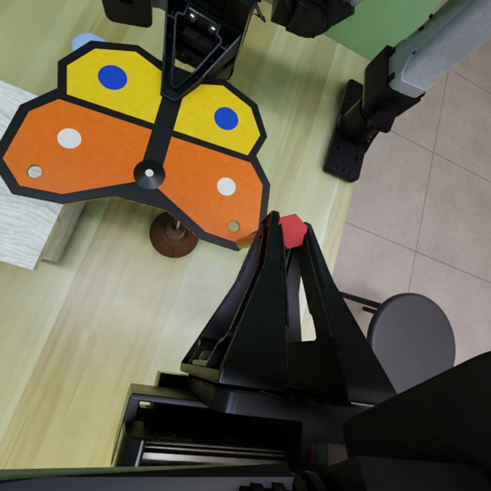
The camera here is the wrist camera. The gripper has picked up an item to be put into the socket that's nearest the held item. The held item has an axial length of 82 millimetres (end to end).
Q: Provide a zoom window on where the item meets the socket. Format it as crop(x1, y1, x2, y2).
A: crop(190, 190, 290, 290)
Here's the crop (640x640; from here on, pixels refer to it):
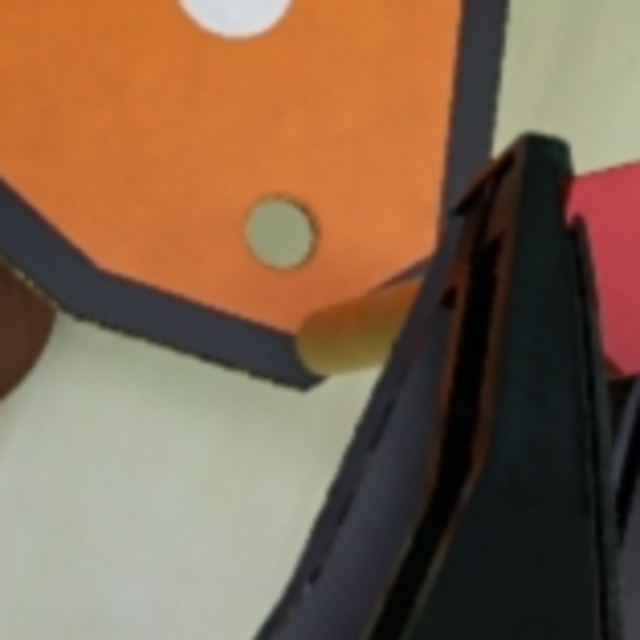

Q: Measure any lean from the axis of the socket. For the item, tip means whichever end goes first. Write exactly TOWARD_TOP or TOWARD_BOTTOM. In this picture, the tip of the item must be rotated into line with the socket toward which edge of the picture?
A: TOWARD_BOTTOM

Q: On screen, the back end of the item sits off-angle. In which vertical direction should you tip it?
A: Up

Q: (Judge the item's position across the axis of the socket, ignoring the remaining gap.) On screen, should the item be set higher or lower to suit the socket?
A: higher

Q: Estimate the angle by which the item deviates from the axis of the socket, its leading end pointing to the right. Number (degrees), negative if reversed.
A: -3

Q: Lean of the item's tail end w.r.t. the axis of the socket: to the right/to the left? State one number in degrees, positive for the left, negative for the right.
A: -3

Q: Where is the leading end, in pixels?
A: x=325, y=342

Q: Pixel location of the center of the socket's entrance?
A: x=281, y=231

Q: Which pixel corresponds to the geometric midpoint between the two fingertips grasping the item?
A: x=604, y=221

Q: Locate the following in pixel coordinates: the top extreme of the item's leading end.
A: x=326, y=308

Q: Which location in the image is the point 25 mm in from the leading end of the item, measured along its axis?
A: x=395, y=325

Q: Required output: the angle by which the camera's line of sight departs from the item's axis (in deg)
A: 17°

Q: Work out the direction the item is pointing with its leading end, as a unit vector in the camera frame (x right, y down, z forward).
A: [-0.30, 0.06, 0.95]

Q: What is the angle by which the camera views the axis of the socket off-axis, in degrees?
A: 17°

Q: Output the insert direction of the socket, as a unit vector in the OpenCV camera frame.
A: [-0.26, 0.13, 0.96]

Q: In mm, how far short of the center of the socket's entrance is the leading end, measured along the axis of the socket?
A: 28.1 mm
